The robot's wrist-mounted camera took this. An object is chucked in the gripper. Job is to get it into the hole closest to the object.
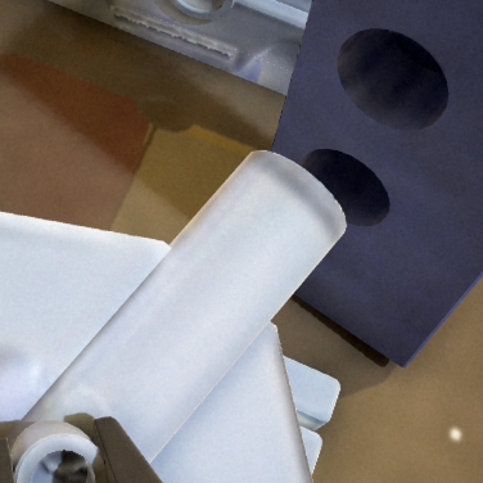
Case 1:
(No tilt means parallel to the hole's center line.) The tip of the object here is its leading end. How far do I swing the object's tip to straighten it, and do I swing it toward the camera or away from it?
13°, away from the camera
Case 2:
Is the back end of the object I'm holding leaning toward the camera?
No.
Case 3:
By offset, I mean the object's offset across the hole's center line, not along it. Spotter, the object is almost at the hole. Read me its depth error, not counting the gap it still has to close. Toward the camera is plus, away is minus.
-1.9 mm
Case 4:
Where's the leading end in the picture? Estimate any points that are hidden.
(297,191)
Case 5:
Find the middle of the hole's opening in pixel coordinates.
(390,81)
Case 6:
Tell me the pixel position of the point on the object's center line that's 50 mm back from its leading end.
(123,395)
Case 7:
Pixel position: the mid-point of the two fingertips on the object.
(52,449)
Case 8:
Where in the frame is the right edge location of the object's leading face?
(345,231)
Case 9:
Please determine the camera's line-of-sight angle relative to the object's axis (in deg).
69 degrees
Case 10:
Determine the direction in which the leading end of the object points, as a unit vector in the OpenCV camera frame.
[0.65, -0.74, 0.14]
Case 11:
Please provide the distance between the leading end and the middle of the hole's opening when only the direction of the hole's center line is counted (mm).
32.4 mm
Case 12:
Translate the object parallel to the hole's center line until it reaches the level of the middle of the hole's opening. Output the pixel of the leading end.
(387,87)
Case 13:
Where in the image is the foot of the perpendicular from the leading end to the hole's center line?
(299,186)
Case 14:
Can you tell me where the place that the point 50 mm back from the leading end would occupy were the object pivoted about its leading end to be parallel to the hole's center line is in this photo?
(129,387)
